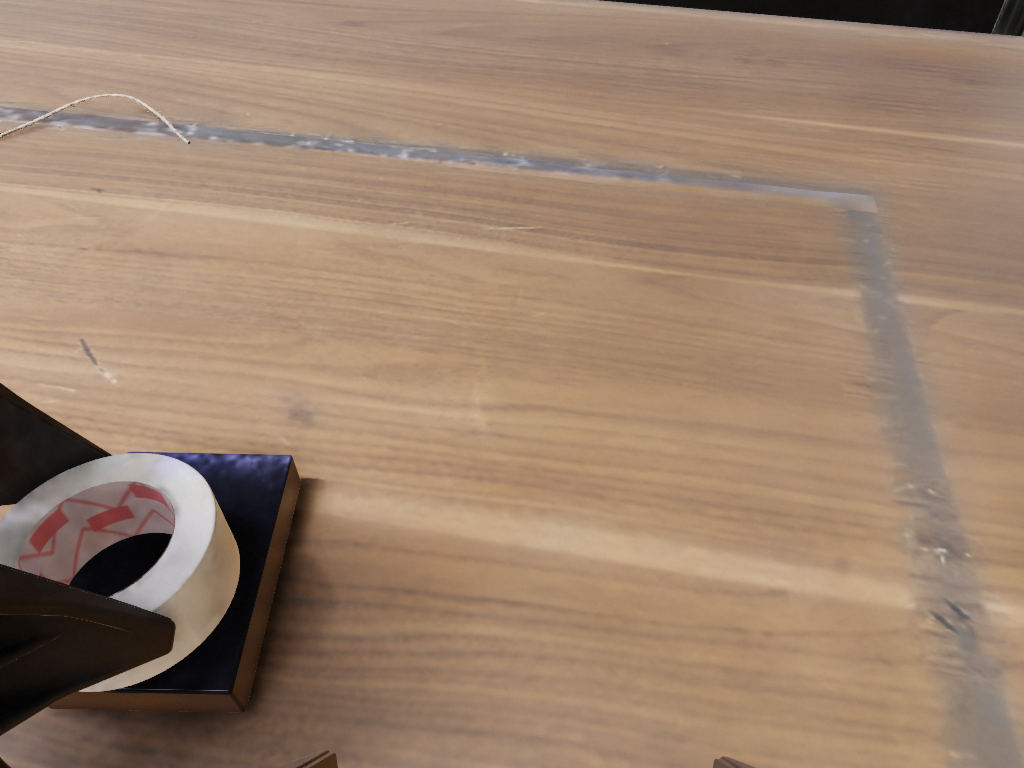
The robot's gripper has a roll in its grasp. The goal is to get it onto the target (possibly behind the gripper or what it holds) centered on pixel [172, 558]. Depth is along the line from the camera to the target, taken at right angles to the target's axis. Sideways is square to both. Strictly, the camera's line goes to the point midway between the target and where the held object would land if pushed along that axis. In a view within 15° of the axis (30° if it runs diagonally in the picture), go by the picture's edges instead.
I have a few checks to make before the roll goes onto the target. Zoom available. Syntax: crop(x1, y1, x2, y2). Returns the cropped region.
crop(0, 268, 500, 768)
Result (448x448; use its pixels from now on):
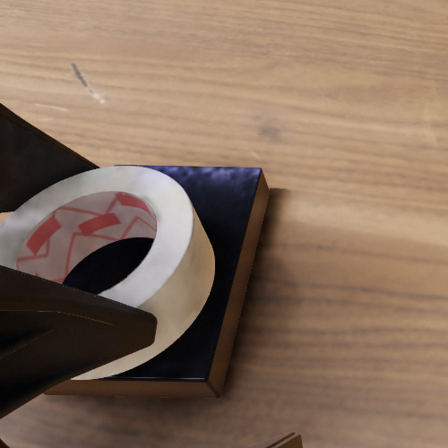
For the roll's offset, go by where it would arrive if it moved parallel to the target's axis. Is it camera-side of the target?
Yes.
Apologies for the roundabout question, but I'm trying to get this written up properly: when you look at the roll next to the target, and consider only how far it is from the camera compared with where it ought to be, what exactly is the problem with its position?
It's too close to the camera
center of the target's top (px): (154, 260)
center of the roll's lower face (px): (119, 287)
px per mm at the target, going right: 2.8
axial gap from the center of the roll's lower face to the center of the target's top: 16.5 mm
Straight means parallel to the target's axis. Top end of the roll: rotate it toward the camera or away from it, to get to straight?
Toward
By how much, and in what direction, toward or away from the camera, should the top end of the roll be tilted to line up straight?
4° toward the camera
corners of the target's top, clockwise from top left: (113, 163), (262, 166), (207, 382), (18, 378)
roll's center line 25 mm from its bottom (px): (91, 247)
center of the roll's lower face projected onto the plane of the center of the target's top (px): (135, 307)
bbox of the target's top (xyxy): [18, 163, 262, 382]
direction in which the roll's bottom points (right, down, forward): [0.01, 0.72, 0.70]
